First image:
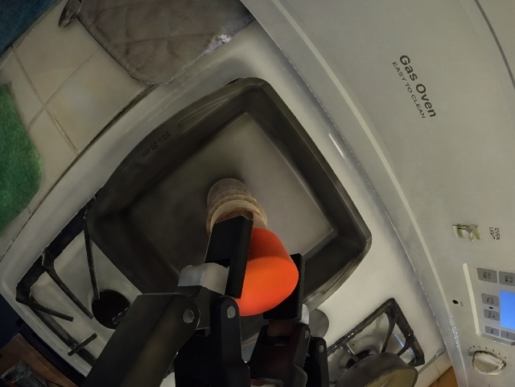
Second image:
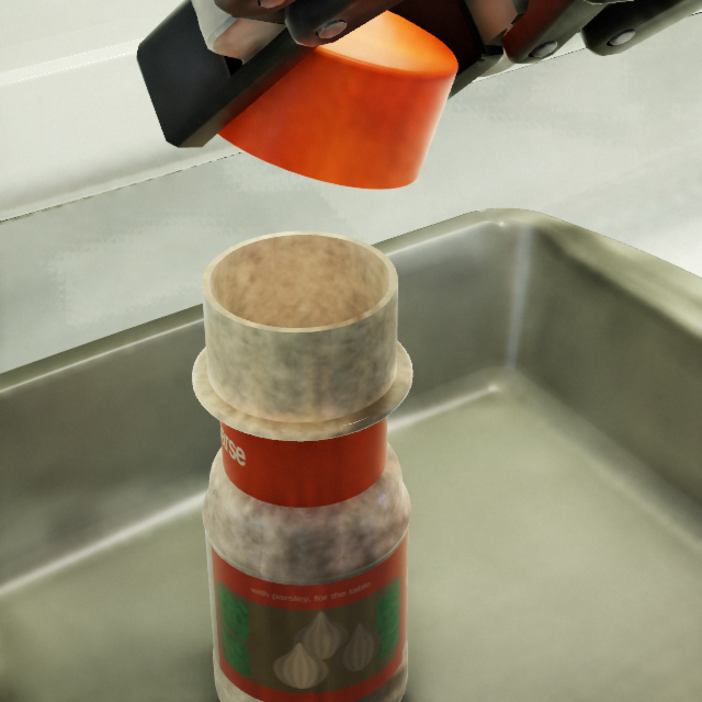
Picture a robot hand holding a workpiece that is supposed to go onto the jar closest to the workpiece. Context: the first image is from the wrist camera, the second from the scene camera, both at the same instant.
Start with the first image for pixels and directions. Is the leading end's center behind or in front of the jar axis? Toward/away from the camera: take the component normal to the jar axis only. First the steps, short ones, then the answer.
The first image: leading end at (245, 259), jar at (240, 235)
The second image: leading end at (308, 136), jar at (299, 278)
Let g be the gap along the axis, d the offset away from the first image's camera, and s the offset to the right in the first image
s ≈ -0.8 mm
In the first image it looks 13.4 mm out along the axis: 0.36 g + 0.93 d + 0.01 s = 13.4
In the second image it looks 26.1 mm out along the axis: 0.85 g + 0.05 d + 0.52 s = 26.1
Solving: g = 31.1 mm, d = 2.4 mm
Answer: Behind
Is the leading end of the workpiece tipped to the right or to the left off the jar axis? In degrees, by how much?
5 degrees left
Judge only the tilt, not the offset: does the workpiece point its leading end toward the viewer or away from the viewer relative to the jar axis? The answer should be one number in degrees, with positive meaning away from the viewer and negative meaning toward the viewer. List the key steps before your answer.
If it were straight, the workpiece would be seen about 26° from end-on
It's seen about 46° from end-on
Its tail end leans 46 - 26 = 20° away from the viewer, so its leading end points toward the viewer
Answer: -20
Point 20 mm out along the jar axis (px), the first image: (243, 247)
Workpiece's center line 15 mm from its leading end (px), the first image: (253, 279)
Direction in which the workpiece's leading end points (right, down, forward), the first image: [-0.31, -0.48, 0.82]
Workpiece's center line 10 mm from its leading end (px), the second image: (324, 87)
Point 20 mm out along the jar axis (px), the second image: (297, 188)
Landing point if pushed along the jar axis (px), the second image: (311, 279)
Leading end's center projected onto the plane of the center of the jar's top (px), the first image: (240, 239)
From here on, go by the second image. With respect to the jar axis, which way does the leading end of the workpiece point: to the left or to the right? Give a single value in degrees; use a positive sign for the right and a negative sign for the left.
-19
